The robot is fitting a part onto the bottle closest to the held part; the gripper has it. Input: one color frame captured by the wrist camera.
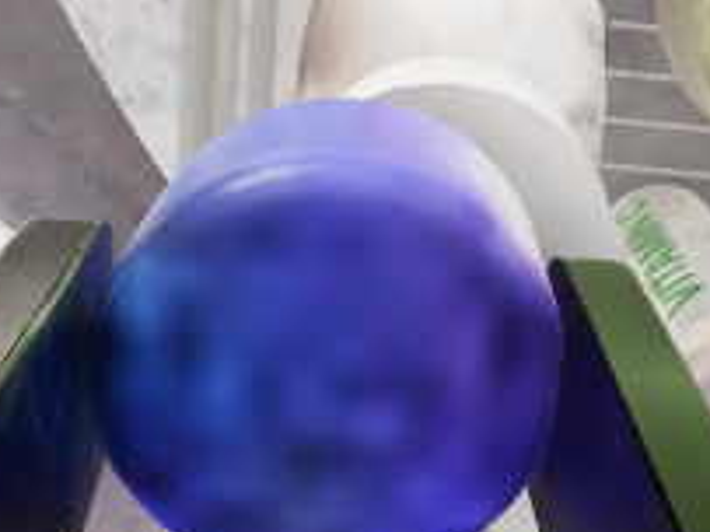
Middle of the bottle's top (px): [436, 265]
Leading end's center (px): [337, 299]
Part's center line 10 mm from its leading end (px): [332, 355]
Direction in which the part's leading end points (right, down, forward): [-0.01, -0.41, 0.91]
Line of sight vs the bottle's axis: 21°
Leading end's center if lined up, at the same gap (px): [436, 285]
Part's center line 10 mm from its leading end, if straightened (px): [325, 345]
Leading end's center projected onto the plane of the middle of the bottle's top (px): [342, 278]

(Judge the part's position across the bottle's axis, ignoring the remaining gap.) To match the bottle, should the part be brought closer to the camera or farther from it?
Closer

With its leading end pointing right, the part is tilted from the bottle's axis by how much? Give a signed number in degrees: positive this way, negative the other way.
-4

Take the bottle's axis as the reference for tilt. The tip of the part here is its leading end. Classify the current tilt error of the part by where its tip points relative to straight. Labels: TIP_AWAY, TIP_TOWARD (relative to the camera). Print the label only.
TIP_TOWARD
